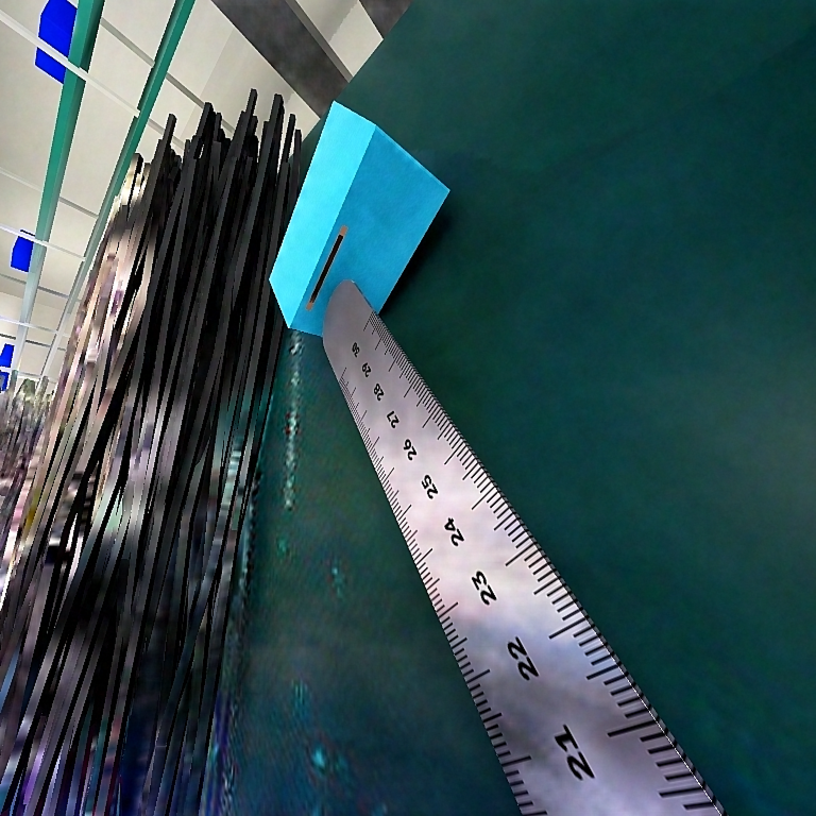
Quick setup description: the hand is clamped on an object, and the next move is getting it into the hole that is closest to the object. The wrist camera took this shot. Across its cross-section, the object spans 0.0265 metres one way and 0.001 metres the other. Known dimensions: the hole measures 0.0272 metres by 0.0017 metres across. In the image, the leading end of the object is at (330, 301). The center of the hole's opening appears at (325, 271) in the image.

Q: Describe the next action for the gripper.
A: Tilt the object's rear end 5° away from the camera, pivoting on its leading end. Twist it 3° clockwise, as seen from its rear end. Move the object 4.1 mm right and 6.1 mm towards the camera. Then slide it straight in.
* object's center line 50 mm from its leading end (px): (376, 387)
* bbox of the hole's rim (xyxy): [308, 234, 343, 303]
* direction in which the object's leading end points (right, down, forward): [-0.40, -0.67, 0.62]

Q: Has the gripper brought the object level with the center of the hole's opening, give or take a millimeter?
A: no
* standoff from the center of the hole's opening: 8.1 mm
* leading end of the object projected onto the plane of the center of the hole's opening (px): (323, 290)
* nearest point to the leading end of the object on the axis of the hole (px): (332, 282)
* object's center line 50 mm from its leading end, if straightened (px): (383, 395)
